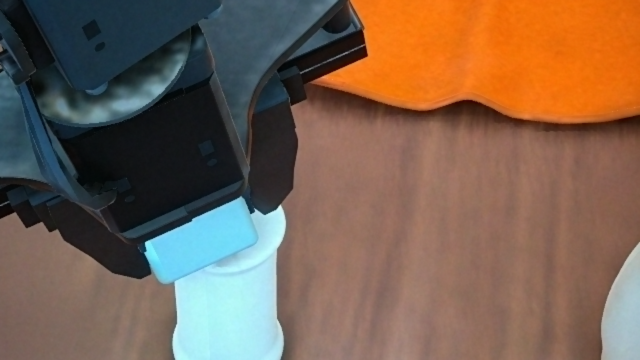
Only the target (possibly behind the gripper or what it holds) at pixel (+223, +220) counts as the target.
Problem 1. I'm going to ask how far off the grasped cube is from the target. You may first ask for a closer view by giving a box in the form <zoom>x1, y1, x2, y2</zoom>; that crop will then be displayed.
<zoom>60, 80, 340, 360</zoom>
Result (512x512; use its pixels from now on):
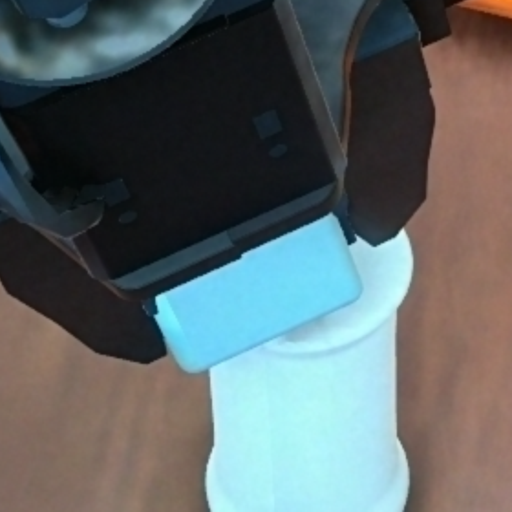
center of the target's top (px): (298,257)
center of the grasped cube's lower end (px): (249,274)
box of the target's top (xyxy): [183, 173, 412, 344]
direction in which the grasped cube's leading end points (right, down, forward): [0.21, 0.62, 0.76]
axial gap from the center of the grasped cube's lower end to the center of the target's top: 3 mm
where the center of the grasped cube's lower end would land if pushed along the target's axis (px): (250,290)
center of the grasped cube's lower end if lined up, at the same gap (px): (297,240)

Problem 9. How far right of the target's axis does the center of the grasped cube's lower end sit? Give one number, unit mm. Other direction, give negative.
-6

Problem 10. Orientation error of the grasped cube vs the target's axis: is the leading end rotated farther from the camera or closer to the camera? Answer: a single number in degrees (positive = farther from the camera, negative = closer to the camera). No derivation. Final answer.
+3

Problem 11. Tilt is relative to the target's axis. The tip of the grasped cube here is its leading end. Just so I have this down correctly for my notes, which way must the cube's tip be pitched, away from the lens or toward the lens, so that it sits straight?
Toward

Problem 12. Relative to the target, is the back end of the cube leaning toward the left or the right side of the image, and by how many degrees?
Toward the left side, 13 degrees

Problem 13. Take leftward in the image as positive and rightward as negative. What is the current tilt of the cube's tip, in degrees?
-13°

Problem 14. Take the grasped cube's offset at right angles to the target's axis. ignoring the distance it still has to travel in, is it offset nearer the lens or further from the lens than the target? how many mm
nearer the lens, 5 mm

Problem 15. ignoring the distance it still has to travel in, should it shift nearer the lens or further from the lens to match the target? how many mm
further from the lens, 5 mm
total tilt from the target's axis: 14°
